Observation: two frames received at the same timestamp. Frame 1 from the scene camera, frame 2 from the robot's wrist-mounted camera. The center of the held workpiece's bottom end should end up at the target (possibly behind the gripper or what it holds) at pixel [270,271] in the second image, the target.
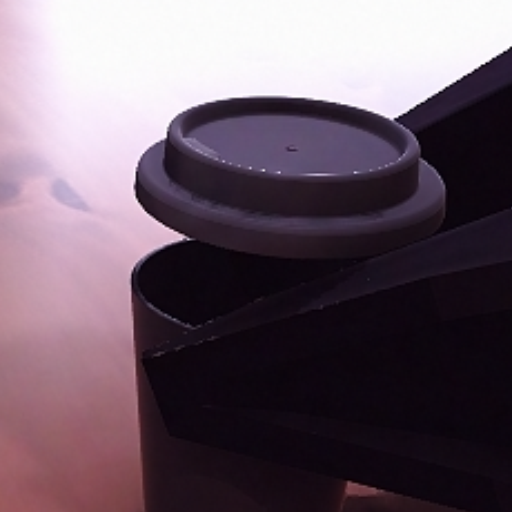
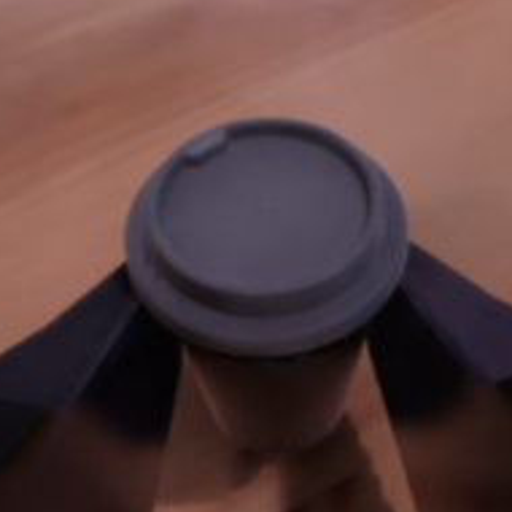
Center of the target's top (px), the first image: (256, 282)
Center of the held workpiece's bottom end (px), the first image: (287, 196)
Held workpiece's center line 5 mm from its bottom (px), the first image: (290, 157)
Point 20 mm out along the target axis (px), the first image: (265, 127)
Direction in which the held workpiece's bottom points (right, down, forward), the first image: [-0.03, 0.95, 0.32]
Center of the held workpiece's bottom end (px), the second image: (266, 237)
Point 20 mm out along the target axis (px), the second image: (263, 176)
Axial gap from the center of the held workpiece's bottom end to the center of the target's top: 11.6 mm
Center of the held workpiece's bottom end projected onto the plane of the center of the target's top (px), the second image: (270, 289)
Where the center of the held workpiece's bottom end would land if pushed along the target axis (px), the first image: (281, 285)
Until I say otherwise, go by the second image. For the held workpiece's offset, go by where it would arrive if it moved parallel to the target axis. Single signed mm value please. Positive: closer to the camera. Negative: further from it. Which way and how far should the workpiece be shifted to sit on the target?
-3.1
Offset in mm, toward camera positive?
3.1 mm
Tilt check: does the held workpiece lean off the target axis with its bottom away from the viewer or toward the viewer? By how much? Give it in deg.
1 degree away
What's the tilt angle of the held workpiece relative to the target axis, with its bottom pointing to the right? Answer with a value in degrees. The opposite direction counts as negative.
0
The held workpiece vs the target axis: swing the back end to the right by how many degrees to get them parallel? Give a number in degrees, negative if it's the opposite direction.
0
